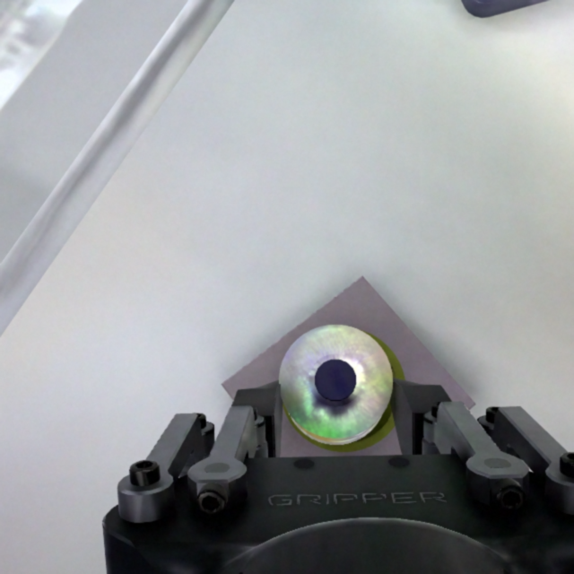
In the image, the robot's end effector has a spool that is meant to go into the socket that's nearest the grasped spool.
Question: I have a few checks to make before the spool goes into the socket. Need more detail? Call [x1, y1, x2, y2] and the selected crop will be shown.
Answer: [250, 270, 470, 490]
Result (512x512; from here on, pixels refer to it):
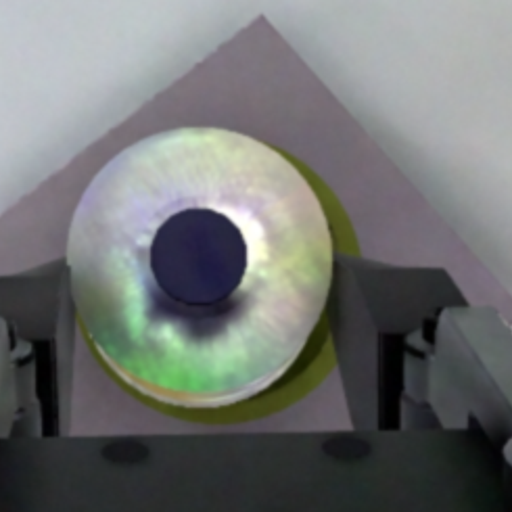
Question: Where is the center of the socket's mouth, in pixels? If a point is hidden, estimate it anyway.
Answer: x=215, y=274
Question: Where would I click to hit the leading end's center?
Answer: x=198, y=286
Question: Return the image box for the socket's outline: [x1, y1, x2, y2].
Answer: [89, 151, 344, 404]
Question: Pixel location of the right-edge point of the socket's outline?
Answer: x=344, y=272
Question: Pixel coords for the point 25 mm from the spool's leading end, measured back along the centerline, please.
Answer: x=198, y=259
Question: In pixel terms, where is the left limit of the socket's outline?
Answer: x=88, y=275
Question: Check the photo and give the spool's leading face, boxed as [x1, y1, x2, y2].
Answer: [81, 172, 316, 406]
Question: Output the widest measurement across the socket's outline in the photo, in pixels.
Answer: 256 px
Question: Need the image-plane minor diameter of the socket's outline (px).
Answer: 250 px
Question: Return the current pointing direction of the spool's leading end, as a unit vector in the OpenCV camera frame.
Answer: [0.07, 0.31, 0.95]
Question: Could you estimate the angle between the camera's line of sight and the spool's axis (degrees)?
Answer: 9 degrees
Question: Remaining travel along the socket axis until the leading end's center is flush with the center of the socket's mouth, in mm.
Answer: Can't tell exactly from nearly end-on: roughly 3 to 29 mm. A look from the side would settle it.
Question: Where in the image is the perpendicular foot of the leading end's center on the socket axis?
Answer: x=216, y=264
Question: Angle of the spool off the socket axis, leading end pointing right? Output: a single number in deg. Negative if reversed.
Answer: 0
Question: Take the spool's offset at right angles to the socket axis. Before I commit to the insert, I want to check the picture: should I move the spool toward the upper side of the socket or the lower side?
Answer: Move it toward the upper side in the picture.
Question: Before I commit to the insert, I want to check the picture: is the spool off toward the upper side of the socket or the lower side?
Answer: It's off toward the lower side in the picture.
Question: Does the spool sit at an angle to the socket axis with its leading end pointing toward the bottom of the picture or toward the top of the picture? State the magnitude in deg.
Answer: up, 1 degree
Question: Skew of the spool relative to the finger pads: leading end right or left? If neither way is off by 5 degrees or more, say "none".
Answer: none
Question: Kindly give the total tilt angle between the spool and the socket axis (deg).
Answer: 1 degree
